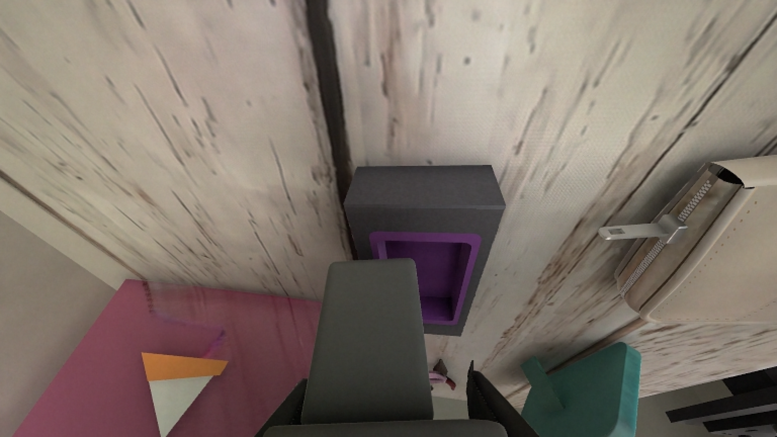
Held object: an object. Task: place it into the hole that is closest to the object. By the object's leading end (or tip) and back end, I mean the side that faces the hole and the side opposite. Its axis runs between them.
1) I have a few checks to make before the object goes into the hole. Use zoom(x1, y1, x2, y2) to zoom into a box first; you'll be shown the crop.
zoom(230, 77, 590, 437)
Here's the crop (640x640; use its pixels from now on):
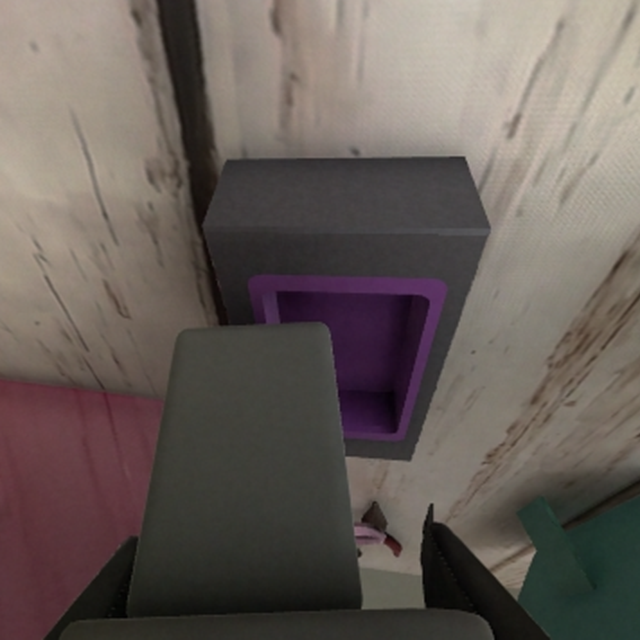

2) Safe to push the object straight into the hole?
Not yet. Swing the object's back end 7.4° to the left, pivoting on its leading end. Move the object 21.5 mm to the right and 1.9 mm nearer to the camera. Then push it straight in.

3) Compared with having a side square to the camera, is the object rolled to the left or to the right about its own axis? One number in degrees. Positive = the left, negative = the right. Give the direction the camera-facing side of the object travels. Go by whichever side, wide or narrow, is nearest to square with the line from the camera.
4.8

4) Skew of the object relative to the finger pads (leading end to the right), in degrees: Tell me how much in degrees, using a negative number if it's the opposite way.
-0.8
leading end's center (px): (264, 393)
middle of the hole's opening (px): (341, 376)
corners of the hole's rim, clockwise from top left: (260, 290), (432, 295), (396, 434), (284, 426)
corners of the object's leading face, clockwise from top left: (176, 324), (327, 316), (322, 439), (222, 444)
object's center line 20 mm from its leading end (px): (263, 468)
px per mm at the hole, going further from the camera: 1.8
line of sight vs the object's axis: 63.0°
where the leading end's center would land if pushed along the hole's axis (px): (267, 372)
